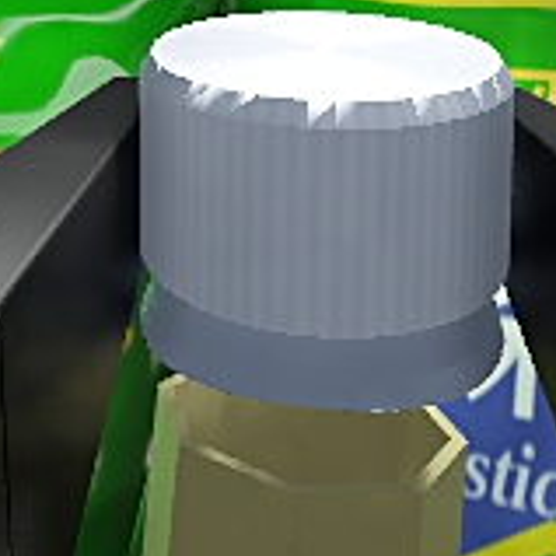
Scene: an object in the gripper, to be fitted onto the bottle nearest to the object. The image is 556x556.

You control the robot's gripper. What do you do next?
Tilt the object's back end 4° right and 9° away from the camera, pivoting on its bottom. Then push it straight on.
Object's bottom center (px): (319, 300)
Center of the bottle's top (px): (307, 412)
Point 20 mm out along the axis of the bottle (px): (324, 212)
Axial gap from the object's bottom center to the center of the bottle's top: 11 mm
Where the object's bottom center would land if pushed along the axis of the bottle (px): (309, 410)
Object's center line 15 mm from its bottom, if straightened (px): (331, 153)
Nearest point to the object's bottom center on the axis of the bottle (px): (317, 301)
